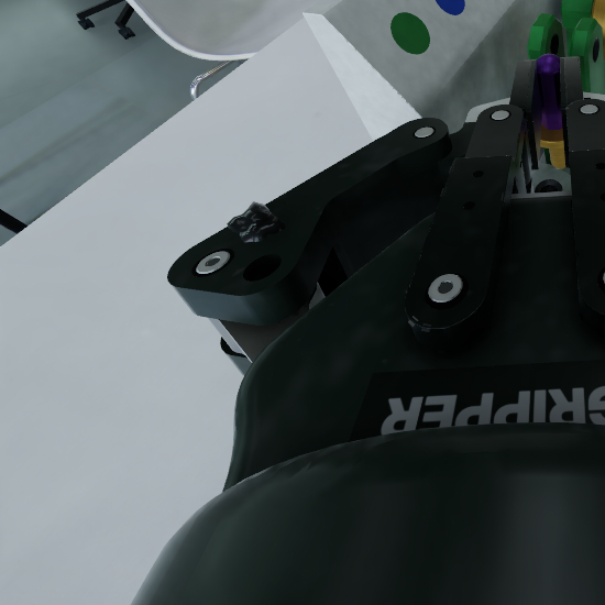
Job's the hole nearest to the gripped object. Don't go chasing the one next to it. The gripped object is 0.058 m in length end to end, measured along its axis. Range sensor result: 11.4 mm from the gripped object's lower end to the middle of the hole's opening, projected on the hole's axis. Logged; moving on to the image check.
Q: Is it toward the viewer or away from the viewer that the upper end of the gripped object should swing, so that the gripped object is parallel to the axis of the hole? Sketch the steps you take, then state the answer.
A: If it were straight, the gripped object would be seen about 41° from end-on
It's seen about 39° from end-on
Its upper end leans 41 - 39 = 2° toward the viewer, so its lower end points away from the viewer
So: away
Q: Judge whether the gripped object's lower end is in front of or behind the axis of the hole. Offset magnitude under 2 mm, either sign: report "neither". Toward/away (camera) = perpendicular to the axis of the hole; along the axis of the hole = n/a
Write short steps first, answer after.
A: Lower end at [560, 164], hole at [548, 190]
Gap along the axis ≈ 11.4 mm
Pushed straight in, it lands at [563, 181]
Its miss has a component of 6.4 px away from the viewer
Scale that way ≈ 1.75 px/mm
Offset = 6.4 / 1.75 = 3.7 mm
So: behind
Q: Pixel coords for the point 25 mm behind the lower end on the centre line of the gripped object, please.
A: [555, 124]
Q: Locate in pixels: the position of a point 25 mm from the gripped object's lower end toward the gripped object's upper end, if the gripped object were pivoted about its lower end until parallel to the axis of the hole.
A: [554, 123]
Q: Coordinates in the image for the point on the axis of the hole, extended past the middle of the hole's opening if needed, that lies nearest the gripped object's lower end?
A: [545, 174]
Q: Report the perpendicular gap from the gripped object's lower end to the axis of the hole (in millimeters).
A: 8.0 mm
